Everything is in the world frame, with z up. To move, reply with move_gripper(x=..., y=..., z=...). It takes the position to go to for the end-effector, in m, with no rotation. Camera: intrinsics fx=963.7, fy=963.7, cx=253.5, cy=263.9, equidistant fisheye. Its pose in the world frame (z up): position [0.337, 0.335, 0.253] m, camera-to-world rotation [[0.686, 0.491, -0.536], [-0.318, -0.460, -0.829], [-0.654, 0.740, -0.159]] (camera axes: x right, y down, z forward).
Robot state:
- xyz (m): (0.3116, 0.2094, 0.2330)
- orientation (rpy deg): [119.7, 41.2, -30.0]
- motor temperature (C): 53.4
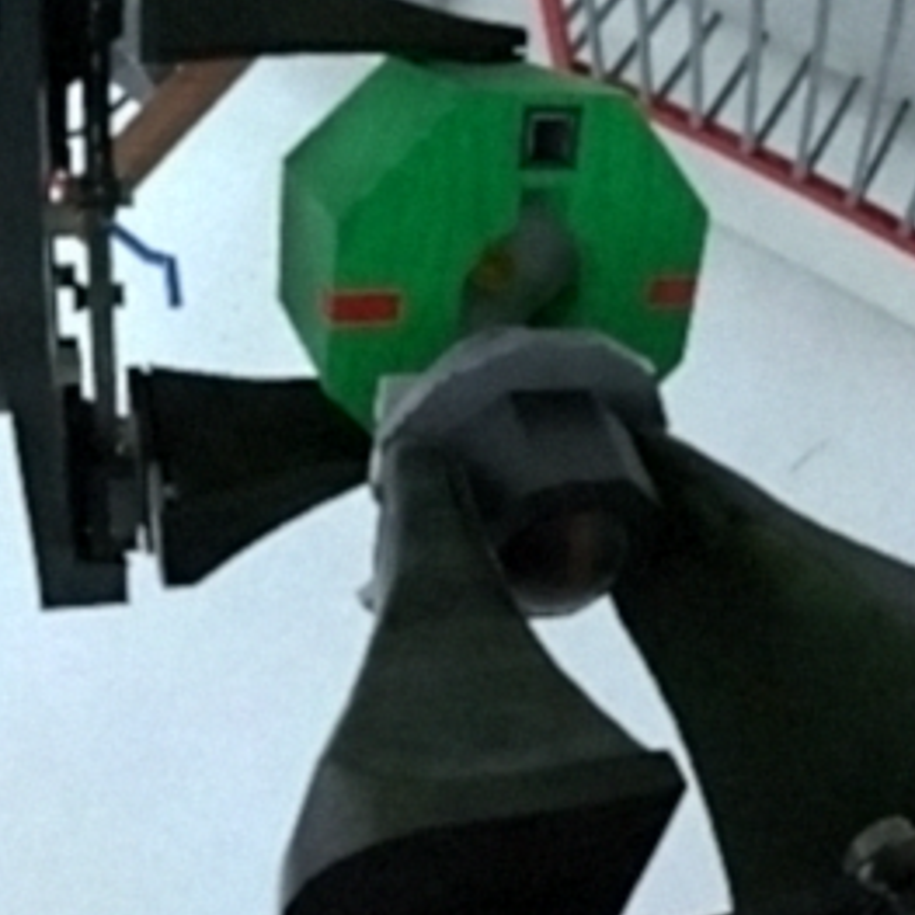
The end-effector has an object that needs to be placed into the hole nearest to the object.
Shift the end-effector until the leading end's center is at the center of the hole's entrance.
move_gripper(x=0.3046, y=0.2002, z=0.2160)
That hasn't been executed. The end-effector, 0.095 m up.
move_gripper(x=0.3116, y=0.2094, z=0.3280)
